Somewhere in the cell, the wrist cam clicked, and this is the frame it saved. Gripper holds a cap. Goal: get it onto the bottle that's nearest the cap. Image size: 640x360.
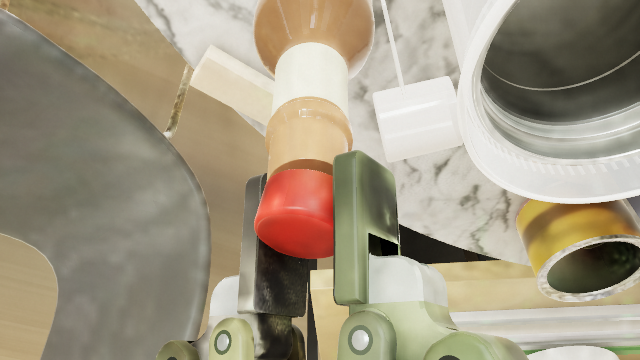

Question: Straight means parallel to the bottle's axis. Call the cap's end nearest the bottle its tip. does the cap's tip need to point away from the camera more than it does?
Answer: yes
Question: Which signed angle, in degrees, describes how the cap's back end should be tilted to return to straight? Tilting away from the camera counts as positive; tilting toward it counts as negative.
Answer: -10°
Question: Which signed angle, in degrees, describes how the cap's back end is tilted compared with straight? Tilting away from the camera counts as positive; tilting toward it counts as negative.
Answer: +10°
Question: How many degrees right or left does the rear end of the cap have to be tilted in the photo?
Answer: 8° right.
